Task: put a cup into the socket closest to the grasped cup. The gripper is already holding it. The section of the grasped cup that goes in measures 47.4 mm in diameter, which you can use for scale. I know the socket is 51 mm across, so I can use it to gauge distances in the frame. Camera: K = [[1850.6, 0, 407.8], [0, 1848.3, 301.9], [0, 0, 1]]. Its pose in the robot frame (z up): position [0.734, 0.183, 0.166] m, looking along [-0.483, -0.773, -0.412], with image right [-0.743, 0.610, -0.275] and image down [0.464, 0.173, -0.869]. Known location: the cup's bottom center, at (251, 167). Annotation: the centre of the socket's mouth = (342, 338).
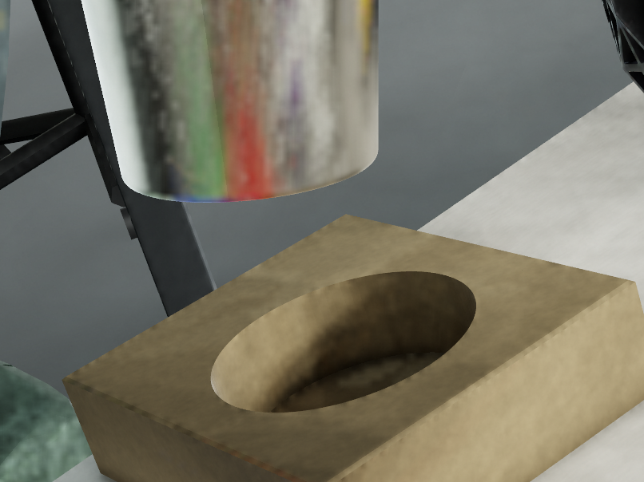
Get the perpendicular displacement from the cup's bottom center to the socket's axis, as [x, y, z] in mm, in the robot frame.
[-7.0, -1.0, 0.0]

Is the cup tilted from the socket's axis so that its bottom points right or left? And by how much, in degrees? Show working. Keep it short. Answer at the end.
Bottom at (251, 167)
20 mm back along its center line: (238, 54)
If it were straight, that would be at (214, 61)
The difference has a component of 25.0 px right
At about 5.91 px/mm, that's 25.0 / 5.91 = 4.2 mm
Its upper end leans asin(4.2 / 20) = 12° that way, so its bottom points left
Answer: left, 12°

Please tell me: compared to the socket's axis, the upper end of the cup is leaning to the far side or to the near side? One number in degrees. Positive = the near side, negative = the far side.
-4

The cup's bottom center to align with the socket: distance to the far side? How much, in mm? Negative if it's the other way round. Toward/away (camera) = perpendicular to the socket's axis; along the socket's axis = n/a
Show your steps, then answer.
Bottom at (251, 167), socket at (342, 338)
Gap along the axis ≈ 38.5 mm
Pushed straight in, it lands at (316, 357)
Its miss has a component of 9.8 px to the near side
Scale that way ≈ 2.3 px/mm
Offset = 9.8 / 2.3 = 4.3 mm
Answer: 4.3

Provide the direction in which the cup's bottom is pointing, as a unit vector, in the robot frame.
[0.22, -0.05, -0.98]

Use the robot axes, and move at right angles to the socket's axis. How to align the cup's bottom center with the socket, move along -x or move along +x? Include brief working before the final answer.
Move right ≈ 5.6 mm, along [-0.87, 0.48, 0.00]
Move to the far side ≈ 4.3 mm, along [-0.48, -0.87, 0.00]
x: 5.6 × -0.87 + 4.3 × -0.48 = -6.9 mm
Answer: -x

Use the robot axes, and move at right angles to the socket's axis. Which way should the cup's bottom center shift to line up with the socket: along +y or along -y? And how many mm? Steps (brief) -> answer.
Move right ≈ 5.6 mm, along [-0.87, 0.48, 0.00]
Move to the far side ≈ 4.3 mm, along [-0.48, -0.87, 0.00]
y: 5.6 × 0.48 + 4.3 × -0.87 = -1.1 mm
Answer: -y, 1.1 mm

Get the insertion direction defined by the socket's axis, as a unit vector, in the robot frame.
[0.00, 0.00, -1.00]
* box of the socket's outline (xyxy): [210, 271, 475, 412]
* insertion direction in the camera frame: [0.28, 0.87, 0.41]
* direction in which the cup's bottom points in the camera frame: [0.08, 0.94, 0.33]
